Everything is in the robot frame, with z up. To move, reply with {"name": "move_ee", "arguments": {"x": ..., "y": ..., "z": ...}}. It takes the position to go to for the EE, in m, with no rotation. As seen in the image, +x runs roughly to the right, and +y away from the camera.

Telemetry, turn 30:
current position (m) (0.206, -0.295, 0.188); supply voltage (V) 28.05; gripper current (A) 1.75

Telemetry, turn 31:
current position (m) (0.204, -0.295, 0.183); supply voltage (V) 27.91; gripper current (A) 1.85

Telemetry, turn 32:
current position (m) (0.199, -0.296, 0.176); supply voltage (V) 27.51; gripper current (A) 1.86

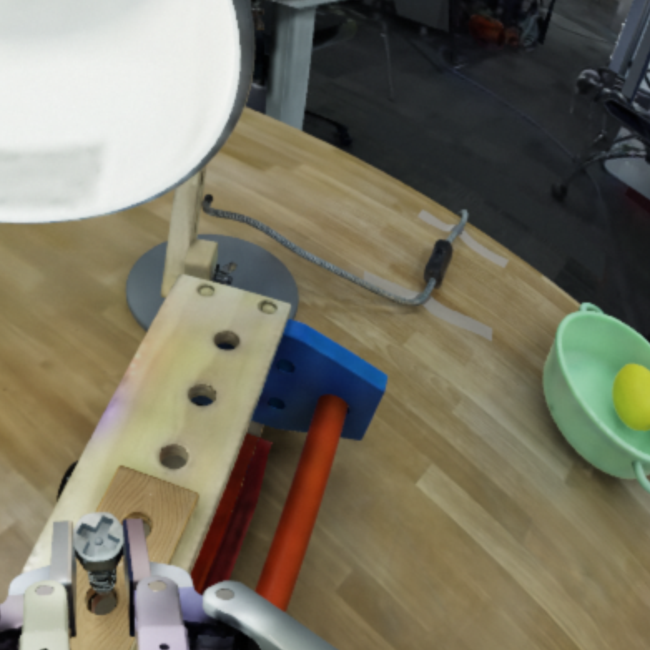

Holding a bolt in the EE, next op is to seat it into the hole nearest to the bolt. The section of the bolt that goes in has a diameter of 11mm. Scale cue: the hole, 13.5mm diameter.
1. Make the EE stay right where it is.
{"name": "move_ee", "arguments": {"x": 0.199, "y": -0.296, "z": 0.176}}

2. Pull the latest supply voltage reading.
27.51 V

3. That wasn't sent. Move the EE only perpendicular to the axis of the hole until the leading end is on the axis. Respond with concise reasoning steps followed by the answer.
Now at (0.199, -0.296, 0.176)
Move by (-0.002, -0.005, 0.000)
x: 0.199 - 0.002 = 0.197
y: -0.296 - 0.005 = -0.301
z: 0.176 + 0.000 = 0.176
Answer: {"name": "move_ee", "arguments": {"x": 0.197, "y": -0.301, "z": 0.176}}
